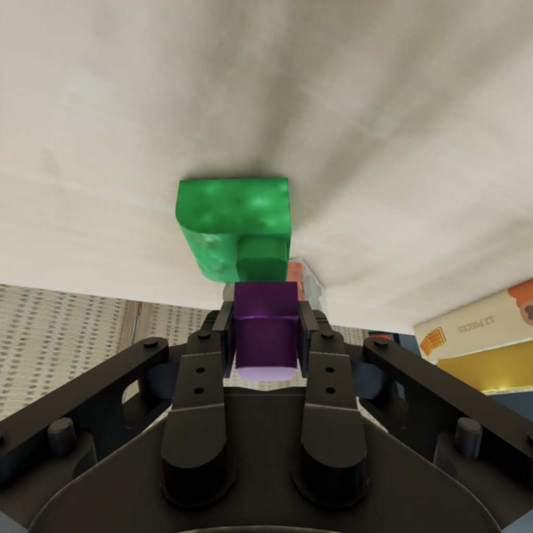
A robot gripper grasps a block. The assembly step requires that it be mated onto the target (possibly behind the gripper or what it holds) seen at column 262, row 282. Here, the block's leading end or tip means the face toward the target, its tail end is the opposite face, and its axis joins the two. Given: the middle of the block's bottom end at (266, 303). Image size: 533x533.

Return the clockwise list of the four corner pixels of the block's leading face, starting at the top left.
(234, 281), (297, 281), (288, 319), (243, 319)

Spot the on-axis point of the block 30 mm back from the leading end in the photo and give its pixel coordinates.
(266, 357)

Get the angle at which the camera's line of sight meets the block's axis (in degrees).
70.5°

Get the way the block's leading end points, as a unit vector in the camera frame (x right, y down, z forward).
[-0.01, -0.89, 0.45]

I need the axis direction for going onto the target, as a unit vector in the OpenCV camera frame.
[-0.02, -0.88, 0.47]

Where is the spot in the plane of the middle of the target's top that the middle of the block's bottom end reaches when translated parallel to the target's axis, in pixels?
(265, 284)

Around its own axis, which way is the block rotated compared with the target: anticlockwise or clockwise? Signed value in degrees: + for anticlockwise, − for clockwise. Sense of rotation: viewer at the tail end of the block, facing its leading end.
-1.0

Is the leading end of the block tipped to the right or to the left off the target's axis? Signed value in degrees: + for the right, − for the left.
0.8

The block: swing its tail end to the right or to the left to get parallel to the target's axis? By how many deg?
Right, 0.8°

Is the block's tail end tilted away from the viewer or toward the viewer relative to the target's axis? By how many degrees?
Away, 1.4°

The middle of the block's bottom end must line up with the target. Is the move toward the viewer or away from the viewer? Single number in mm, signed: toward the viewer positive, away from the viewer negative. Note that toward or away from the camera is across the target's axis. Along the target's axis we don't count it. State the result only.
3

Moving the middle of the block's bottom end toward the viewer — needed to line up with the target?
Yes

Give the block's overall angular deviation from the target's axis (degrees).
1.6°
